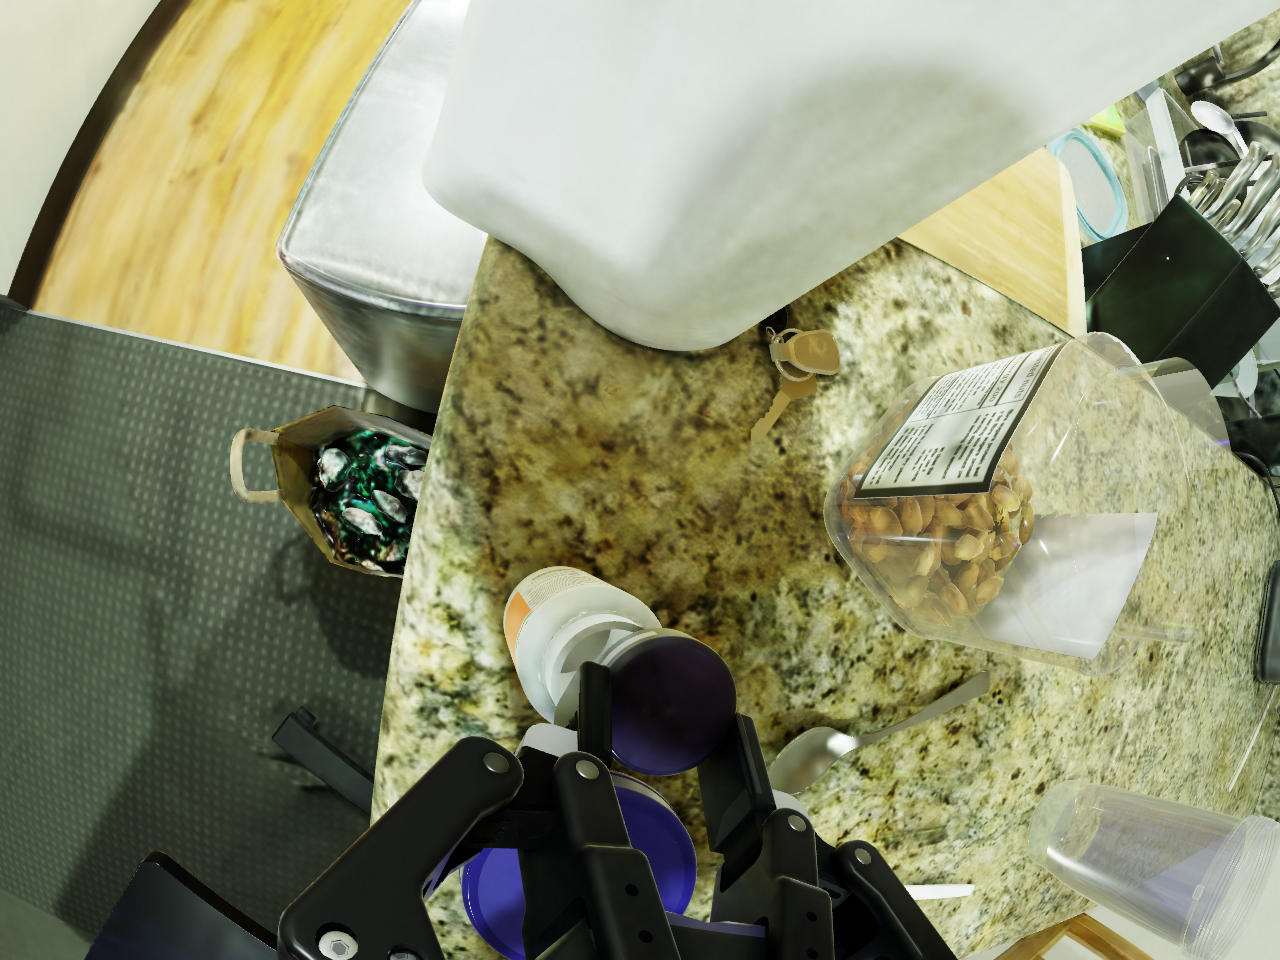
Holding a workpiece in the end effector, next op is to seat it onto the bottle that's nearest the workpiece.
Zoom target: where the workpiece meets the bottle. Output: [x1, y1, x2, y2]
[500, 520, 800, 820]
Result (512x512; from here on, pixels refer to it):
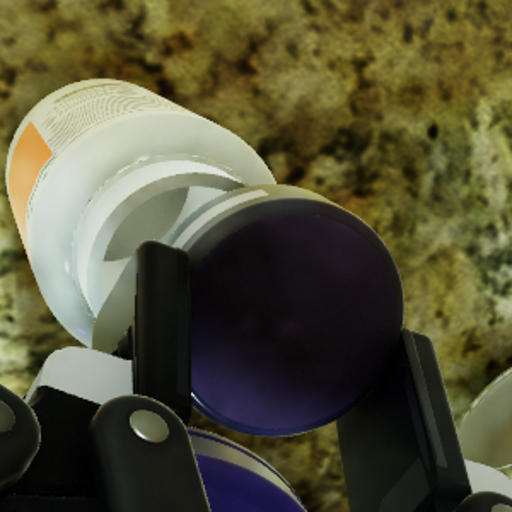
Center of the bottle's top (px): (192, 275)
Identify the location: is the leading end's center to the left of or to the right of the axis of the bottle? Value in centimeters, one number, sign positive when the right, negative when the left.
1.1
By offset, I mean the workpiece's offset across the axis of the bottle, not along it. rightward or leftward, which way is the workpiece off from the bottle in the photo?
rightward
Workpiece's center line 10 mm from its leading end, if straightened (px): (282, 315)
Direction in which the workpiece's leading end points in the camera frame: [-0.25, 0.05, 0.97]
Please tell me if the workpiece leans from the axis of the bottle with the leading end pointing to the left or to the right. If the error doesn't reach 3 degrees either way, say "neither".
neither
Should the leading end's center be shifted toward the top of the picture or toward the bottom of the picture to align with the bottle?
Up
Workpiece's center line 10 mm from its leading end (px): (280, 315)
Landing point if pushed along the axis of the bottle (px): (253, 289)
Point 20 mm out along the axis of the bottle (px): (223, 309)
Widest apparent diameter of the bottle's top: 210 px
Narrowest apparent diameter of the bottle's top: 195 px
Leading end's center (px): (263, 298)
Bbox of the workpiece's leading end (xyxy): [145, 183, 375, 407]
